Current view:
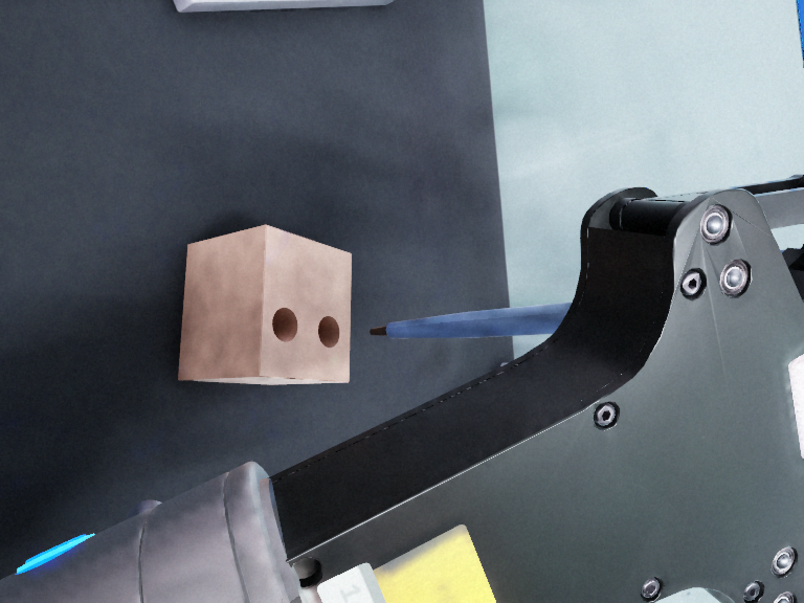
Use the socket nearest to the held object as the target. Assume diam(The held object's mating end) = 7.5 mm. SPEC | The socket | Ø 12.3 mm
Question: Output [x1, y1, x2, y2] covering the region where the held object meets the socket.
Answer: [290, 260, 440, 410]
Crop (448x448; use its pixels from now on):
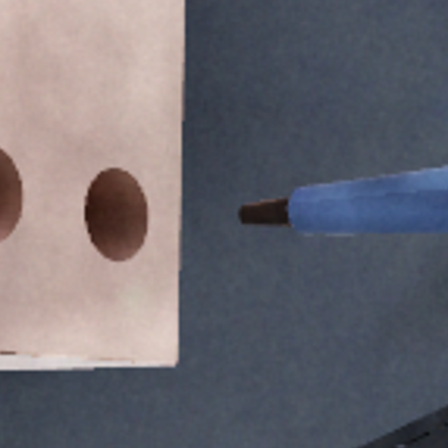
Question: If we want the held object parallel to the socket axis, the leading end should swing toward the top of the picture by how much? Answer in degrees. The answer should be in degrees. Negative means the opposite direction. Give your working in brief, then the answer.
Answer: Leading end at (245, 215)
20 mm back along its center line: (378, 205)
If it were straight, that would be at (379, 203)
The difference has a component of 2.4 px toward the bottom of the picture
At about 8.47 px/mm, that's 2.4 / 8.47 = 0.3 mm
Its rear end leans asin(0.3 / 20) = 1° that way, so its leading end points toward the top of the picture
=> -1
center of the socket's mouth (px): (117, 214)
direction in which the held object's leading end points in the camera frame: [-0.81, 0.09, 0.58]
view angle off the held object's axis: 52 degrees
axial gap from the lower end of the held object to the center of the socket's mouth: 18.9 mm
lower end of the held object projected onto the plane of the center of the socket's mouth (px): (130, 225)
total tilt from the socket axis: 1 degree
